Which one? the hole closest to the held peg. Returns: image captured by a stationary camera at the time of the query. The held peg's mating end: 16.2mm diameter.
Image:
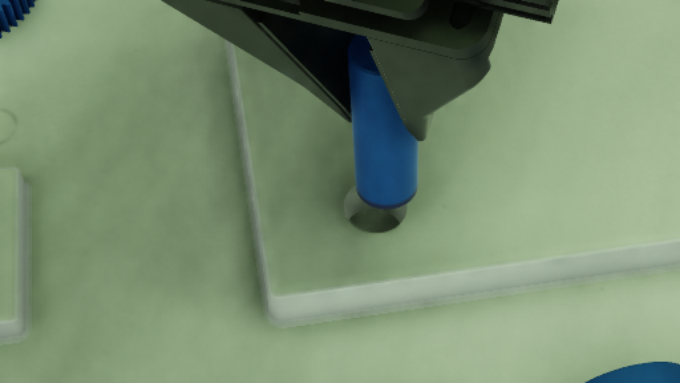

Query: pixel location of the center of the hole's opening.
(375,206)
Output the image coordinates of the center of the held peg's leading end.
(386,185)
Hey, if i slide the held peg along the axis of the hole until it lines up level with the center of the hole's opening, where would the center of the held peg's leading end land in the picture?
(384,210)
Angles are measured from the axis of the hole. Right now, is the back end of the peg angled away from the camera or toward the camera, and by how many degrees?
Away from the camera, 2 degrees
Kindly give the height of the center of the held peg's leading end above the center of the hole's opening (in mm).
11.5 mm
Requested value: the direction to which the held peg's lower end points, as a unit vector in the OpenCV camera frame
[0.06, 0.62, 0.78]
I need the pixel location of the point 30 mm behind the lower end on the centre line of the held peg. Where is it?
(384,106)
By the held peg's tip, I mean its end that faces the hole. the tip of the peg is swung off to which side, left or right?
right
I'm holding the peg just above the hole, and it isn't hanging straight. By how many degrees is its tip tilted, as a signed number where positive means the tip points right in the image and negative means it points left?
4°
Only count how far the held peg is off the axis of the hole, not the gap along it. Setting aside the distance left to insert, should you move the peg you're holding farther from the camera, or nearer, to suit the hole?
Farther
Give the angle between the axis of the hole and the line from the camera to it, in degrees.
35 degrees
